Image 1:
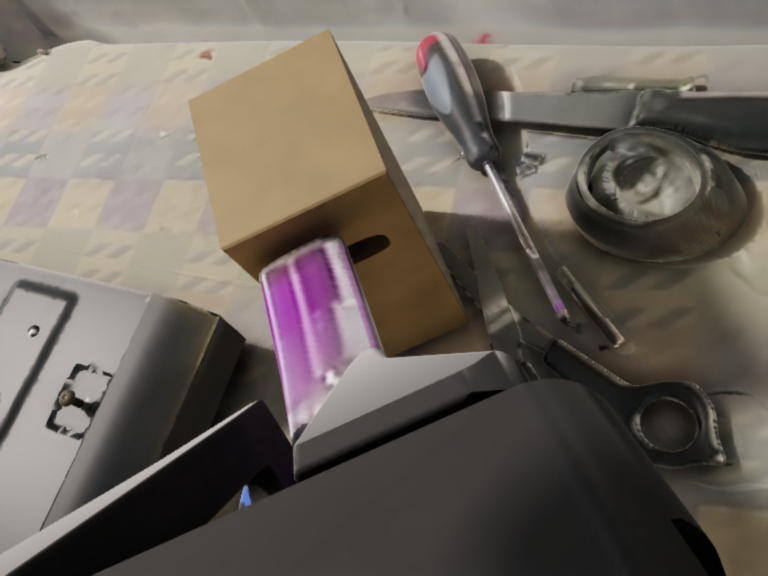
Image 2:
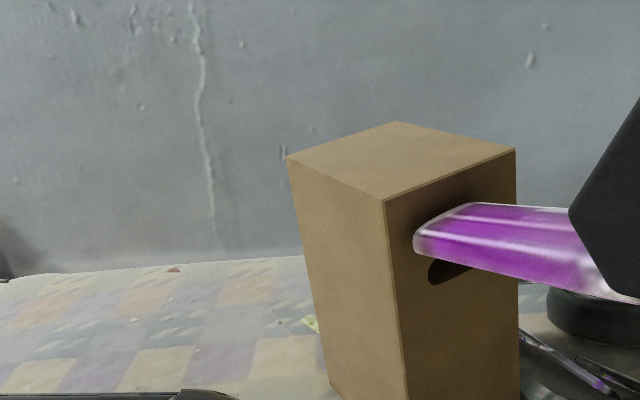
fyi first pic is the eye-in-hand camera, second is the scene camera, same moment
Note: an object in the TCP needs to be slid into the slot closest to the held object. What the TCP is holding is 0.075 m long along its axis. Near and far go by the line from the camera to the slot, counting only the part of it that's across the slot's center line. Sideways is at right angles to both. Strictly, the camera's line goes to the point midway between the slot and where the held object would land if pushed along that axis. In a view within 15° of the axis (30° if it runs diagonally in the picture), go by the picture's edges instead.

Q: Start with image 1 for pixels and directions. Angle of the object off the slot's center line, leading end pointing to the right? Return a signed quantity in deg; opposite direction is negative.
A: +1
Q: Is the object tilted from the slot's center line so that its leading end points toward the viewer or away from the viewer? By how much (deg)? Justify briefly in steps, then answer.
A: Leading end at (300, 257)
30 mm back along its center line: (323, 348)
If it were straight, that would be at (331, 363)
The difference has a component of 13.4 px toward the viewer
At about 2.03 px/mm, that's 13.4 / 2.03 = 6.6 mm
Its tail end leans asin(6.6 / 30) = 13° that way, so its leading end points away from the viewer
Answer: Away, 13°
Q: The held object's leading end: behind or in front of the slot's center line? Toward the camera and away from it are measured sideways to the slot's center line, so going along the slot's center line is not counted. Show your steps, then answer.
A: Image 1: leading end at (300, 257), slot at (346, 257)
Image 2: leading end at (446, 226), slot at (463, 258)
Let g be the gap along the axis, d the offset away from image 1's camera, and s the offset to the right in image 1
s ≈ -11.0 mm
In image 1 it looks -3.6 mm out along the axis: 0.83 g + 0.56 d + 0.02 s = -3.6
In image 2 it looks -5.0 mm across the axis (down is positive): 0.89 d - 0.47 s = -5.0
Solving: g = 3.6 mm, d = -11.4 mm
Answer: In front
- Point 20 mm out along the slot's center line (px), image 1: (367, 321)
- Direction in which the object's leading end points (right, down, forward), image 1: [-0.25, -0.69, 0.68]
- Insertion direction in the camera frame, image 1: [-0.29, -0.81, 0.51]
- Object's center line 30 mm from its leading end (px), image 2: (551, 241)
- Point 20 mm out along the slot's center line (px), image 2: (524, 288)
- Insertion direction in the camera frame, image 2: [-0.49, -0.26, 0.83]
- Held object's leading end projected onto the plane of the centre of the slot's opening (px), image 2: (436, 222)
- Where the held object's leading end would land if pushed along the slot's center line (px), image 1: (297, 246)
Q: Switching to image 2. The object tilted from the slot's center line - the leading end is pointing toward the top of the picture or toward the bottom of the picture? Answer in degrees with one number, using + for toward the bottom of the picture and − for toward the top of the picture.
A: +11
